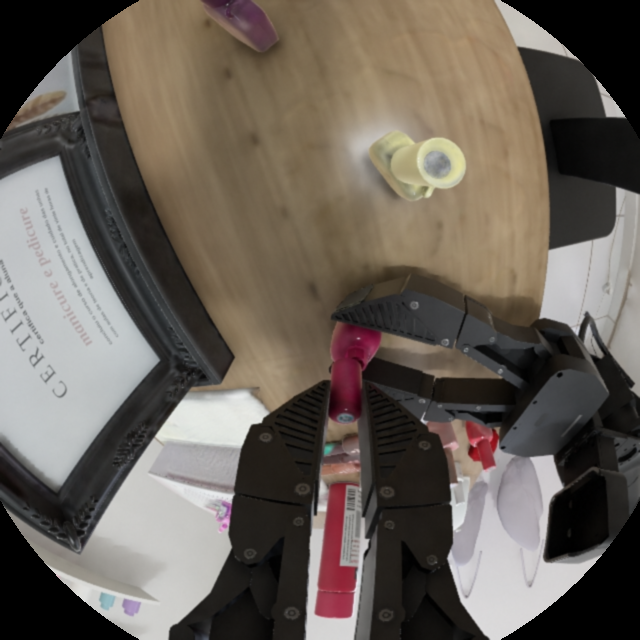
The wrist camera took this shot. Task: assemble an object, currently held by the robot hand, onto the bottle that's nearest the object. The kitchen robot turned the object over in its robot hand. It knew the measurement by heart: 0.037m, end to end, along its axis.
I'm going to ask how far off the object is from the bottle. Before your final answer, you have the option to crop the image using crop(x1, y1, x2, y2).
crop(310, 330, 420, 440)
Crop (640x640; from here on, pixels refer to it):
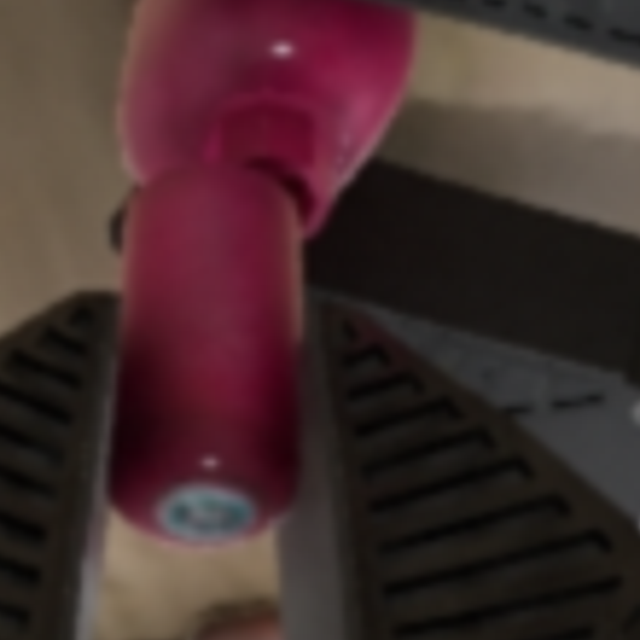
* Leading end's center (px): (211, 220)
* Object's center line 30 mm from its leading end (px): (203, 455)
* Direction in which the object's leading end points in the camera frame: [0.10, -0.56, 0.82]
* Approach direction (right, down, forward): [0.11, -0.55, 0.83]
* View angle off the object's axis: 44.9 degrees
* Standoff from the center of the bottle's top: 1.6 mm
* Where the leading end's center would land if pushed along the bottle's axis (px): (212, 209)
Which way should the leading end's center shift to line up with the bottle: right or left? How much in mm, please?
Right, 5.8 mm
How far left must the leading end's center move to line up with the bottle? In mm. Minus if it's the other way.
-5.8
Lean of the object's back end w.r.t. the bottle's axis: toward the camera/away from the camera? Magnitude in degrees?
Away, 1.0 degrees
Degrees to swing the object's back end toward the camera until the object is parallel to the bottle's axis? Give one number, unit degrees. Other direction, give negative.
1.0
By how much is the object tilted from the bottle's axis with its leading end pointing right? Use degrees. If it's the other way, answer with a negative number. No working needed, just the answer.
-0.5
